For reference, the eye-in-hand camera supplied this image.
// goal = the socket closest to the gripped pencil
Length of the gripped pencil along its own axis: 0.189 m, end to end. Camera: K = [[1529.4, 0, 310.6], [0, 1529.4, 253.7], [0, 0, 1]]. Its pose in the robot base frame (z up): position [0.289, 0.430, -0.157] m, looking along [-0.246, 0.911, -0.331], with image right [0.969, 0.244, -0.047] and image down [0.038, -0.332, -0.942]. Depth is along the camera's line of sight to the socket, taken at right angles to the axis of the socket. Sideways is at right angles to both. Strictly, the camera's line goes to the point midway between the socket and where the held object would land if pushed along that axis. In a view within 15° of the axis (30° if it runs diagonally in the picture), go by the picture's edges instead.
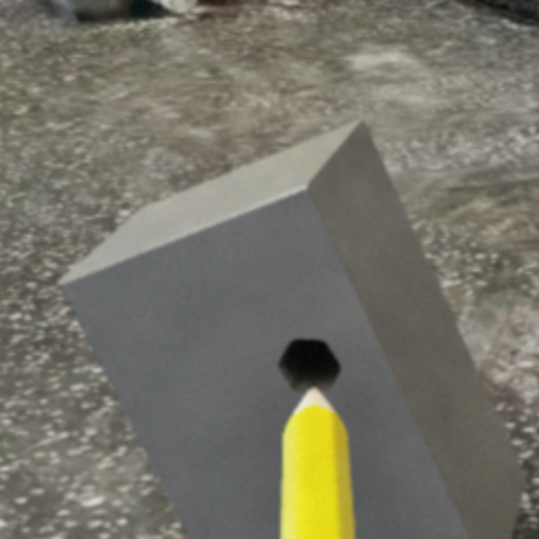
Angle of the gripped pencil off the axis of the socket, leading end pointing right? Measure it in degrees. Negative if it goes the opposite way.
-12
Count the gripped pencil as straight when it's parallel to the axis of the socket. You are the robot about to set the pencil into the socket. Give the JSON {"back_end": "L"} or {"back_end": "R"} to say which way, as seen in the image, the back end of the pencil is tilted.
{"back_end": "R"}
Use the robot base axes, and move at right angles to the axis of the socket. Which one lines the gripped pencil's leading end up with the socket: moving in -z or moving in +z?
-z
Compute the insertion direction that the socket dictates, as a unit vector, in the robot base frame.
[0.00, 1.00, 0.00]
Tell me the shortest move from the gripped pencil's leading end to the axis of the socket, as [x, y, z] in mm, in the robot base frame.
[-3.5, 0.0, -2.4]
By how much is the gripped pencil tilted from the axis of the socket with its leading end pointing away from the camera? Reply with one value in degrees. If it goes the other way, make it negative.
+9
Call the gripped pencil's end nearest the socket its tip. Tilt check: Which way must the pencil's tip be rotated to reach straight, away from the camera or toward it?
The tip must be rotated 9° toward the camera.
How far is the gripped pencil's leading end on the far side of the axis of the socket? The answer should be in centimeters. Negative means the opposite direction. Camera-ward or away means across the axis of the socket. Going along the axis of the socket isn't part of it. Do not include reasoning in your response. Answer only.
-0.38
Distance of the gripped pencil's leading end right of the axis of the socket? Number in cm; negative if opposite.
+0.18
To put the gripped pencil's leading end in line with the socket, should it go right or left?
left
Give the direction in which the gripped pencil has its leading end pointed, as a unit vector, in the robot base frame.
[-0.25, 0.97, -0.02]
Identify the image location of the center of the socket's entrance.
[309, 366]
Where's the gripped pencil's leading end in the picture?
[313, 386]
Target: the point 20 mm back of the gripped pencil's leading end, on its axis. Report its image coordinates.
[315, 456]
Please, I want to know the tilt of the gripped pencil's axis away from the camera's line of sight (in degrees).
23°
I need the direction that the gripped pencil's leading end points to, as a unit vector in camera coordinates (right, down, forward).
[-0.01, -0.31, 0.95]
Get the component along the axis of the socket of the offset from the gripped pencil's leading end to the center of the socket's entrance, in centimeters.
1.11 cm
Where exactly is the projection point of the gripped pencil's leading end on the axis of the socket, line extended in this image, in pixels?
[287, 401]
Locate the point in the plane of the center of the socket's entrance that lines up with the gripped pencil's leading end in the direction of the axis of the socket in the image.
[334, 351]
